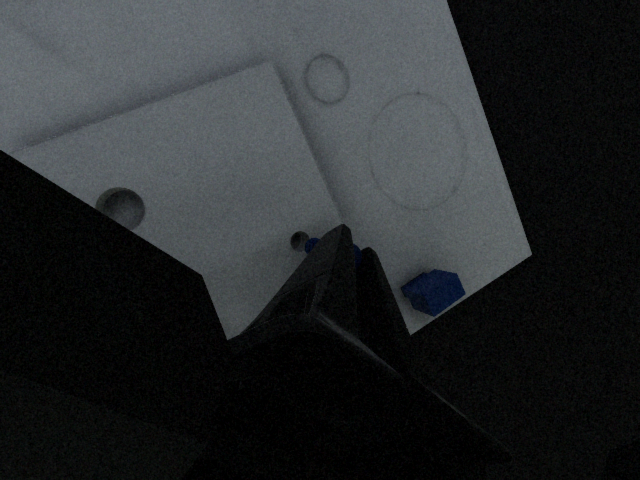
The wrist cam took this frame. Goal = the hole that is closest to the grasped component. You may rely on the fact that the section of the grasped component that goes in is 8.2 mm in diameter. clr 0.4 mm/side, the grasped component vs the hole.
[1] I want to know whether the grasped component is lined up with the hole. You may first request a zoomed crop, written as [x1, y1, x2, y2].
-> [260, 200, 360, 300]
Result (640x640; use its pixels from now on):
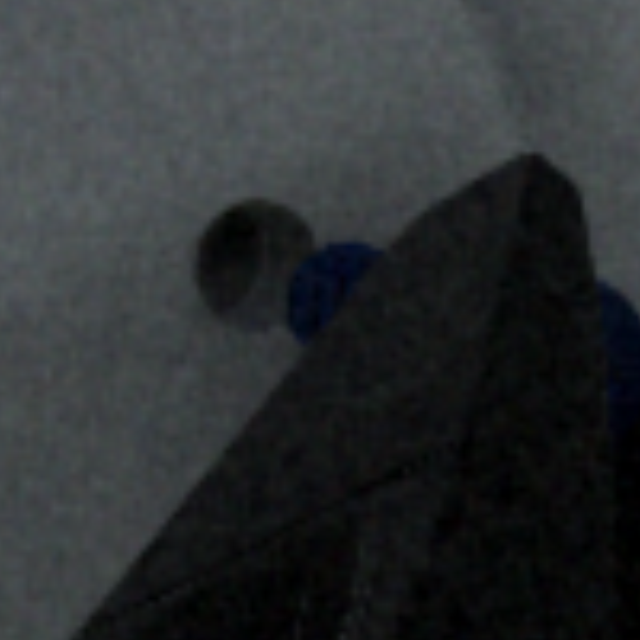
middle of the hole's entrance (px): (258, 265)
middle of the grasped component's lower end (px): (336, 297)
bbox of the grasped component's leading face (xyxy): [284, 239, 387, 355]
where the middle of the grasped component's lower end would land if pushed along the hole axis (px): (316, 293)
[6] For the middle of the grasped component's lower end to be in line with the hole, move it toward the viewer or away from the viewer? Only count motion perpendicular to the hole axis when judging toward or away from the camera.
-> toward
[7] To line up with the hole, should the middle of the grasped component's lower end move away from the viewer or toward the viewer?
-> toward
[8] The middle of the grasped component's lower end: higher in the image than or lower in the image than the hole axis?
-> lower
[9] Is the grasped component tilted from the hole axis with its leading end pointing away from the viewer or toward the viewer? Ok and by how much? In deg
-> Can't tell exactly from this view: somewhere between 43° toward and 2° away. I'd look again from closer, or from another side.
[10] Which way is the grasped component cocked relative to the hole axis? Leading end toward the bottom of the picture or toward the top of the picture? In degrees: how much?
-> Hard to tell from this view: probably between 21° up and 23° down. A closer look or another angle would help.
